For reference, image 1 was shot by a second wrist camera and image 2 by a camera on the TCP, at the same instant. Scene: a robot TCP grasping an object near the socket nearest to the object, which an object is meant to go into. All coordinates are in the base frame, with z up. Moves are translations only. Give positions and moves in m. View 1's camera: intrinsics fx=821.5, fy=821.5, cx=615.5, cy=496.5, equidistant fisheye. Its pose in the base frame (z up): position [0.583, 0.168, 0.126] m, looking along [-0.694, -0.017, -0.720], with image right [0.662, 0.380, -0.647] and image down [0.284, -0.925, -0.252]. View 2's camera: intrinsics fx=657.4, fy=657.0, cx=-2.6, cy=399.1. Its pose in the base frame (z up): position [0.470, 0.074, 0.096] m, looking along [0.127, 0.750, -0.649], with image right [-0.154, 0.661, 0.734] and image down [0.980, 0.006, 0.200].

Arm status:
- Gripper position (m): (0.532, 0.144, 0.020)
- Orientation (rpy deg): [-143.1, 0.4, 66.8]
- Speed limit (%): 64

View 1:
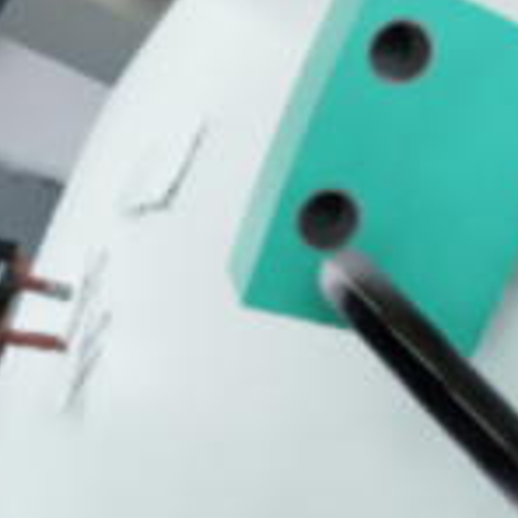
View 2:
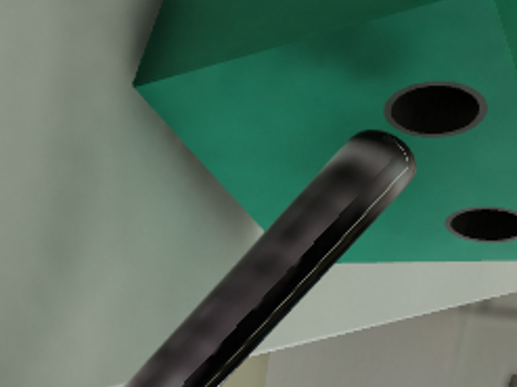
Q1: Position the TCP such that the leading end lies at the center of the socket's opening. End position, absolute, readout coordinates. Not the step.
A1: (0.524, 0.153, 0.023)
